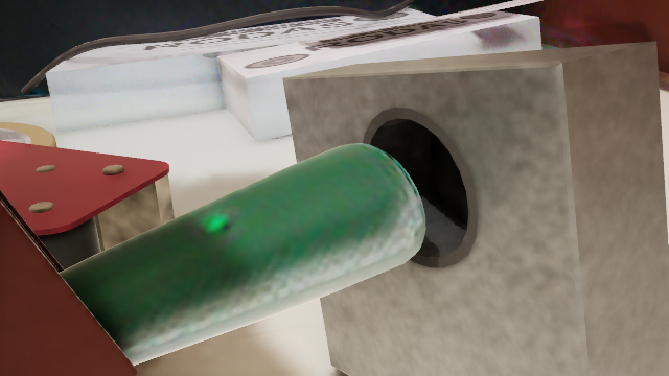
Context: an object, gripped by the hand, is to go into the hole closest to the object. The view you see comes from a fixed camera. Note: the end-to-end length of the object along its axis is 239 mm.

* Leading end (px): x=388, y=198
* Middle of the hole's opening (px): x=413, y=189
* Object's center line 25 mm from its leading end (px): x=293, y=238
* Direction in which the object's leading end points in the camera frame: [0.83, -0.33, 0.45]
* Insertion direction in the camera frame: [0.84, -0.24, 0.49]
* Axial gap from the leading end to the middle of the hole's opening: 4.7 mm
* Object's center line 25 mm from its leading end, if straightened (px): x=292, y=228
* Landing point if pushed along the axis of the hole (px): x=405, y=193

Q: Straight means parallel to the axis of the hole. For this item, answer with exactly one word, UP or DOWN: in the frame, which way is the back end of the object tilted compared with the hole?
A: DOWN

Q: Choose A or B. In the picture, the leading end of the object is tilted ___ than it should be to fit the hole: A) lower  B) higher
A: B

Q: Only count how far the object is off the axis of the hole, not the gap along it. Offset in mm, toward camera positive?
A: -3.6 mm

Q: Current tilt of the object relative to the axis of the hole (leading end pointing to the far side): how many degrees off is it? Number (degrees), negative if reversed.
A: -3

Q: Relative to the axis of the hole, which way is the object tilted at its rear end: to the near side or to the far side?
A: Far side
